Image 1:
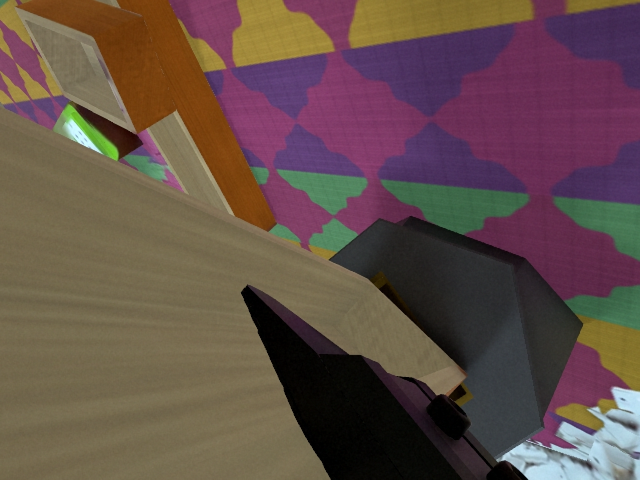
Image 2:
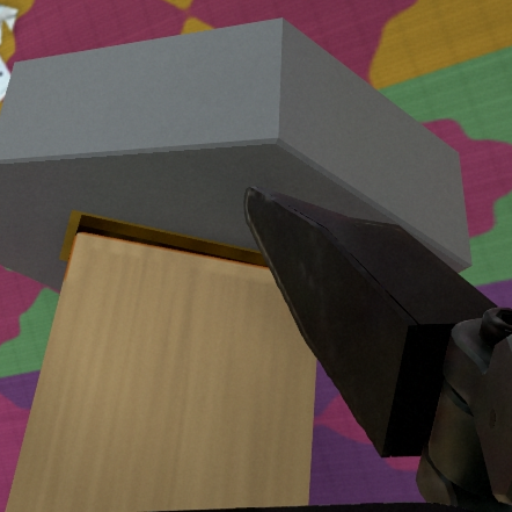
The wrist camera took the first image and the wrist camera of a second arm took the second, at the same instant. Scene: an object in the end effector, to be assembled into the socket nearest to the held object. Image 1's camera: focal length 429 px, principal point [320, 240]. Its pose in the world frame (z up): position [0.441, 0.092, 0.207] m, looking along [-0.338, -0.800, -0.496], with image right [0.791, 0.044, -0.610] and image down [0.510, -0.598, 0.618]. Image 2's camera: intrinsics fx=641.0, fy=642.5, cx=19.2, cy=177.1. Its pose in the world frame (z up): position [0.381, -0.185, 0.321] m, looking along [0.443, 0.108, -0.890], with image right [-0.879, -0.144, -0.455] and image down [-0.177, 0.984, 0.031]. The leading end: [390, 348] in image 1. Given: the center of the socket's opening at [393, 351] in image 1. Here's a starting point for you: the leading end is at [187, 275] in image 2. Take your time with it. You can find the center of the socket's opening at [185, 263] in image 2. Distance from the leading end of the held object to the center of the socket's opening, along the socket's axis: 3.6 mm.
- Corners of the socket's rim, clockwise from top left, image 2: [81, 214], [326, 268], [275, 306], [68, 259]
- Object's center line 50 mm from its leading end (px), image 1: [364, 349]
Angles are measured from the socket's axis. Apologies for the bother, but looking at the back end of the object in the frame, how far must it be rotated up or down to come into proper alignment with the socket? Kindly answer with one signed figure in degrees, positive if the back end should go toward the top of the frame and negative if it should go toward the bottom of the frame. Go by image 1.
+1.6°
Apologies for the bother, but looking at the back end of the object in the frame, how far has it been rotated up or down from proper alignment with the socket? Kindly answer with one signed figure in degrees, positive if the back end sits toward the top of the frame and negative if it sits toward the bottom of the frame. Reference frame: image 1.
-1.6°
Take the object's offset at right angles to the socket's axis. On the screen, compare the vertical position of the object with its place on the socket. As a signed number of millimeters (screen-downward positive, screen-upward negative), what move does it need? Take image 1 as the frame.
+1.7 mm
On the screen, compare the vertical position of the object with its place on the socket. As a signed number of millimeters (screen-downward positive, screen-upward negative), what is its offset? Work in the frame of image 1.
-1.7 mm
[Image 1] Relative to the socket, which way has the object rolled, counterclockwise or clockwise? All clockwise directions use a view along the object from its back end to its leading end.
Counterclockwise
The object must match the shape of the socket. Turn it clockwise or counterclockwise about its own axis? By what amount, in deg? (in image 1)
Clockwise, 10.3°
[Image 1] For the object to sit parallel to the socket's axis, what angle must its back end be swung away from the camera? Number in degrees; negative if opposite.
2.3
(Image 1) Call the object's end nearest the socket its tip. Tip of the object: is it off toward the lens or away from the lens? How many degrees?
Away from the lens, 2.3°
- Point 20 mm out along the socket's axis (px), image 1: [382, 351]
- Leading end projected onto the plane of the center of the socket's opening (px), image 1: [392, 348]
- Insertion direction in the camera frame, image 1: [0.43, 0.24, 0.87]
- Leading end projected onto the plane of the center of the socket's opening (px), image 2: [188, 265]
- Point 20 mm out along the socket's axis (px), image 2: [179, 319]
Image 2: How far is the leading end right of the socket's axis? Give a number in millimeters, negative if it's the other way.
1.3
